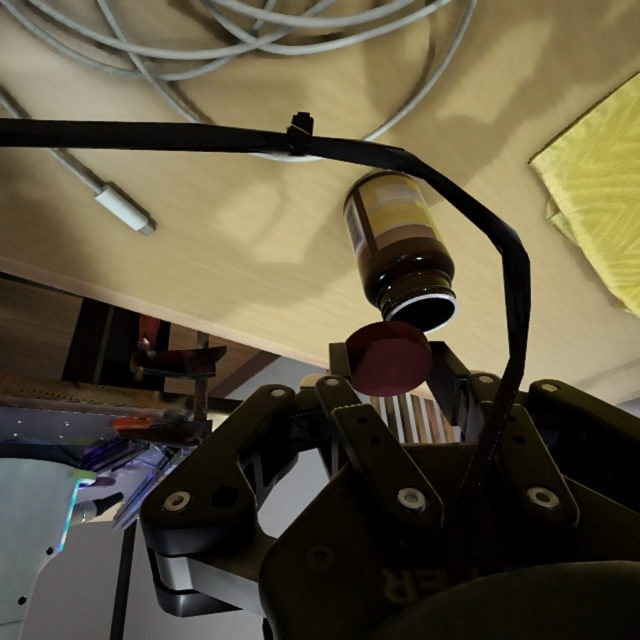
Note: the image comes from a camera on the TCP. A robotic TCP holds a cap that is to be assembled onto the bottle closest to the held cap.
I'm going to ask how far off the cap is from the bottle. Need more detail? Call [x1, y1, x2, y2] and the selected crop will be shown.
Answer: [240, 190, 540, 490]
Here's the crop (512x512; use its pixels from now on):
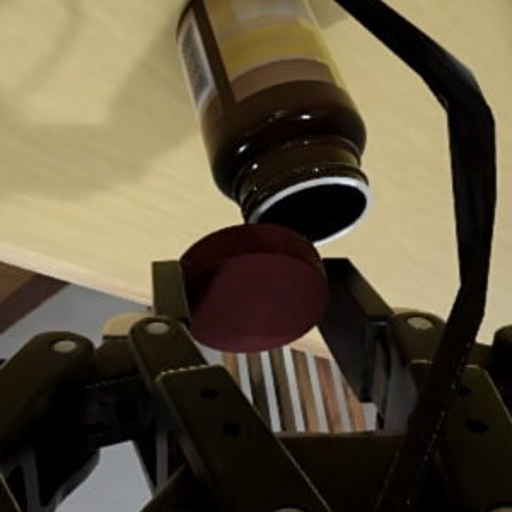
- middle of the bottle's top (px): [310, 218]
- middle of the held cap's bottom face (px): [246, 278]
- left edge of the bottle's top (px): [249, 236]
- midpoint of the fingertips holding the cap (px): [245, 290]
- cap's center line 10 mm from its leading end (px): [252, 306]
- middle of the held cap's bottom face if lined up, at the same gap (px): [324, 257]
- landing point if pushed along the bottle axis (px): [235, 238]
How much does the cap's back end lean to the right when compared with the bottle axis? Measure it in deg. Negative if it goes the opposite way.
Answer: -1.9
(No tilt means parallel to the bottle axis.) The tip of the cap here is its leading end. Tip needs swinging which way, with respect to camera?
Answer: Toward the camera.
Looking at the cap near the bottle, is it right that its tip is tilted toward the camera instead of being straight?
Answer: No
